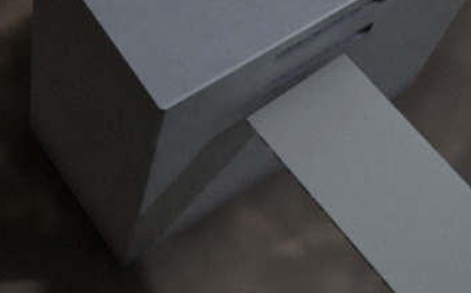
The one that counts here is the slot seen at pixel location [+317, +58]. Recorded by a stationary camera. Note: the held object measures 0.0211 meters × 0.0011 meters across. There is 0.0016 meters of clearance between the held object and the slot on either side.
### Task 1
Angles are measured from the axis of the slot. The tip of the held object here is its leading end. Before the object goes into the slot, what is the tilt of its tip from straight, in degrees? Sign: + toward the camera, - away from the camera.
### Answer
-15°
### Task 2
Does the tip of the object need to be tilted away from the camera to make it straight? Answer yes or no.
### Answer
no
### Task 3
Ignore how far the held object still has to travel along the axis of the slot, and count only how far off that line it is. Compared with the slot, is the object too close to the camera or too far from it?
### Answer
Too close
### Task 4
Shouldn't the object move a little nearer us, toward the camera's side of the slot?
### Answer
No
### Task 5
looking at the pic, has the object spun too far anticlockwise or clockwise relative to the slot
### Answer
anticlockwise
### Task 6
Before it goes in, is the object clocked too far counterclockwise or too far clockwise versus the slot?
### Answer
counterclockwise
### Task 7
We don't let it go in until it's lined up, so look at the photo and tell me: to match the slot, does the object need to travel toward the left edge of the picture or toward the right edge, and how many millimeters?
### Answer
Toward the right edge, 6.0 mm
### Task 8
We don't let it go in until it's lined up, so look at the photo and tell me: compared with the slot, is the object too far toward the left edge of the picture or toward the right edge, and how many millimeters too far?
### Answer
Toward the left edge, 6.0 mm
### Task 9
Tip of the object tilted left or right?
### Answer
Left
